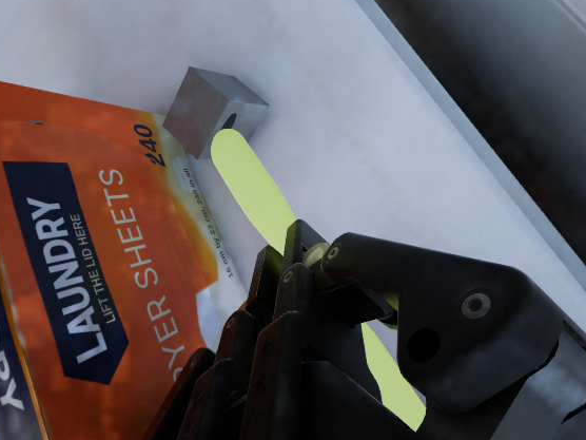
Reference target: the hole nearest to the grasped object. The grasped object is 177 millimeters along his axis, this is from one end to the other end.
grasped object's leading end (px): x=217, y=133
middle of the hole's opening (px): x=224, y=131
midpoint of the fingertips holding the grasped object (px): x=294, y=250
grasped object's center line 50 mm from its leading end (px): x=269, y=214
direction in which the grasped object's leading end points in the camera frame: [-0.52, -0.80, 0.31]
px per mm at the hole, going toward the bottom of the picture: 1.9
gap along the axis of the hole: 1.7 mm
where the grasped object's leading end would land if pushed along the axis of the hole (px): x=215, y=131
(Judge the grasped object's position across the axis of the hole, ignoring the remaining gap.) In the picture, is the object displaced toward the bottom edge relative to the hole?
Yes
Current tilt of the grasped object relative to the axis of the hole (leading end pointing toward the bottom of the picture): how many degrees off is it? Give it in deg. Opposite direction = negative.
-13
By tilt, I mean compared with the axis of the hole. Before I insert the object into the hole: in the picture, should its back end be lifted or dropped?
Lifted
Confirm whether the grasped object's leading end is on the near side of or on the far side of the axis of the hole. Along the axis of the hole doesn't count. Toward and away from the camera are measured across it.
near side
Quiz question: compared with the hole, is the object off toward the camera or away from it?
Toward it
